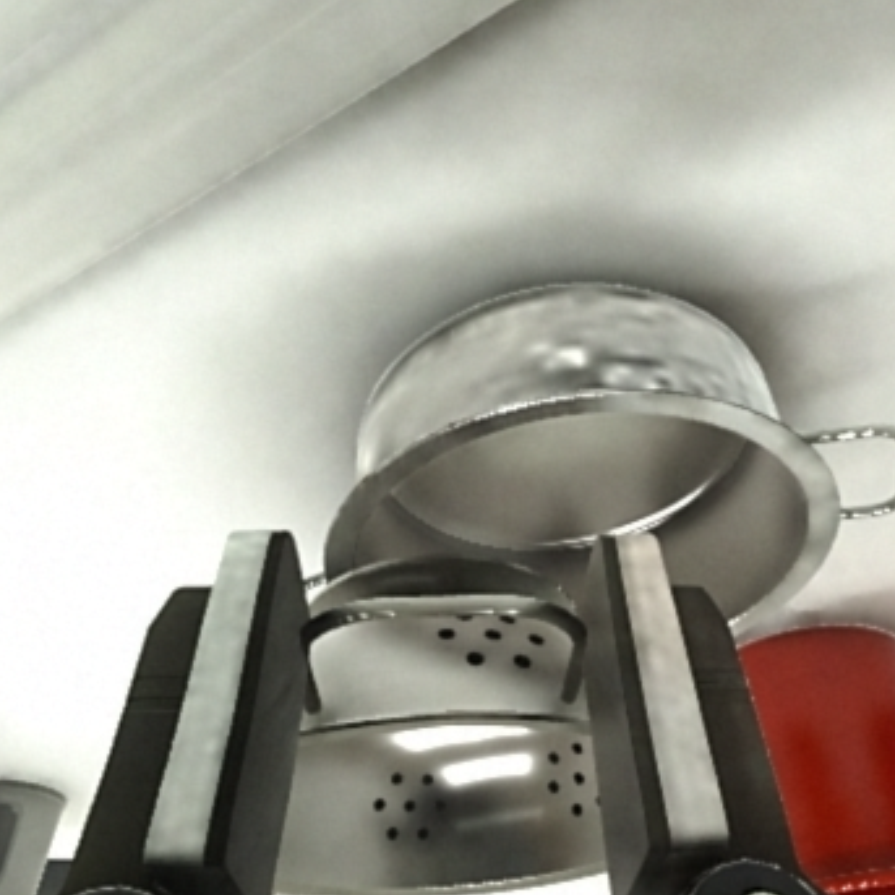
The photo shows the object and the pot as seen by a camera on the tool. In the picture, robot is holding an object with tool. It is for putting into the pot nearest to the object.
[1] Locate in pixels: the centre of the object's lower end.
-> [441, 630]
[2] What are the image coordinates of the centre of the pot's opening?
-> [581, 572]
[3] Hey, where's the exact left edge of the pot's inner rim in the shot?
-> [353, 591]
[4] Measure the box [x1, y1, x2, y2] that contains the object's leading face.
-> [300, 554, 575, 688]
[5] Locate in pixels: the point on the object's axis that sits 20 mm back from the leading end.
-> [442, 723]
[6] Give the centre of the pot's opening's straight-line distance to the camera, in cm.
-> 16.0 cm
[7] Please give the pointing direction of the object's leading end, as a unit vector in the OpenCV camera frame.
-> [-0.08, -0.79, 0.61]
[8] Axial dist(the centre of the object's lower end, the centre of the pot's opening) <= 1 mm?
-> no
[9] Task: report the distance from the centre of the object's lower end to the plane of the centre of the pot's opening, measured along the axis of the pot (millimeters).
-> 4.0
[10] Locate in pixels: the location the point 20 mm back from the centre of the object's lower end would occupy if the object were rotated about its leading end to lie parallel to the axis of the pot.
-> [443, 723]
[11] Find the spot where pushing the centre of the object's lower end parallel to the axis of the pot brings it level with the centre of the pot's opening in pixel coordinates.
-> [440, 613]
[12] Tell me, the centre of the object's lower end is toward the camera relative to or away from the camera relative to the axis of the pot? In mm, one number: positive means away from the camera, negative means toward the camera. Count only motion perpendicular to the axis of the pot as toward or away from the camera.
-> 11.5
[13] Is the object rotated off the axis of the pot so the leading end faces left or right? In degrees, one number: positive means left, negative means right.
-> 0
